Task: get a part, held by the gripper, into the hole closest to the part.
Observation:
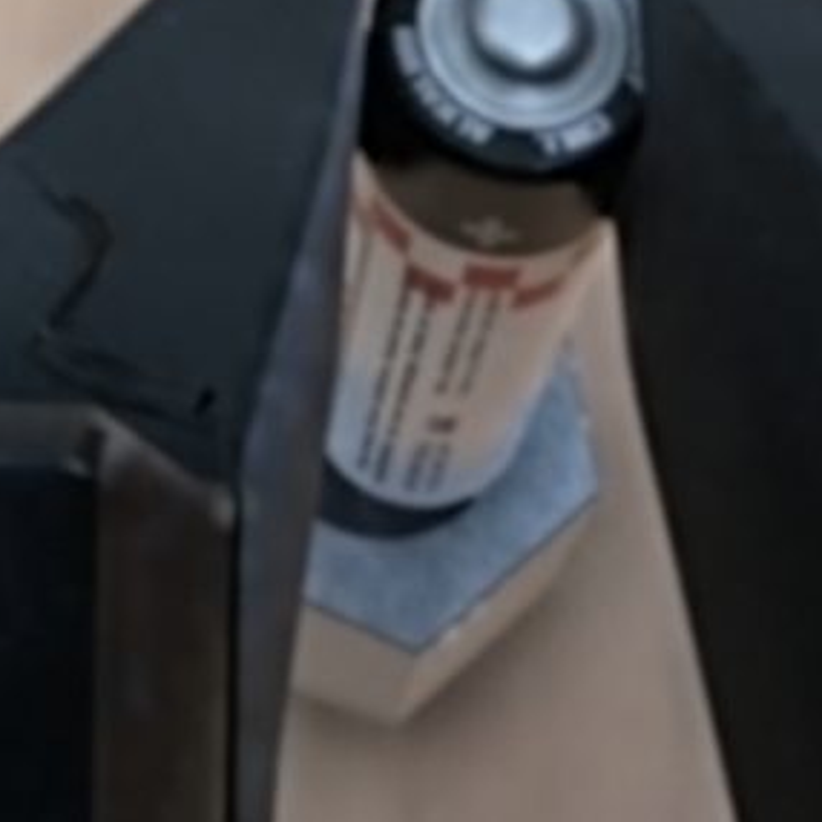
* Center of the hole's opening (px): (382, 397)
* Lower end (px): (417, 388)
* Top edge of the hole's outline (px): (380, 264)
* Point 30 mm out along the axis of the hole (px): (409, 253)
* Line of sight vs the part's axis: 19.2 degrees

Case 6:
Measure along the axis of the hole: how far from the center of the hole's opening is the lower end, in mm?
Unclear when looking along the axis: roughly 0 to 8 mm. A look from the side would settle it.
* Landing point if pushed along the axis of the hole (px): (412, 408)
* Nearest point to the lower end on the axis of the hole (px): (386, 377)

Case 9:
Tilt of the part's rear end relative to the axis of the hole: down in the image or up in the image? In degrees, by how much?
4.2 degrees up

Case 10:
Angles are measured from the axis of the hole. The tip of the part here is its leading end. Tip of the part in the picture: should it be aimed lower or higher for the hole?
higher

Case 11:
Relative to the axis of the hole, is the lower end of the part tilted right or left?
Left

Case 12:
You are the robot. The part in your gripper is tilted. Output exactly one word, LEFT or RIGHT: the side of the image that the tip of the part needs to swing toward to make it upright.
RIGHT

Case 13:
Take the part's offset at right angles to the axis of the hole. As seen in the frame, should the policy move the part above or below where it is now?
Above

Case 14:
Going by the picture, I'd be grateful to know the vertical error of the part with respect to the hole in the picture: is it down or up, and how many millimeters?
Down, 0.7 mm

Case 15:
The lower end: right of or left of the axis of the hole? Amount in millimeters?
1.9 mm right
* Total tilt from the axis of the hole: 4.9 degrees
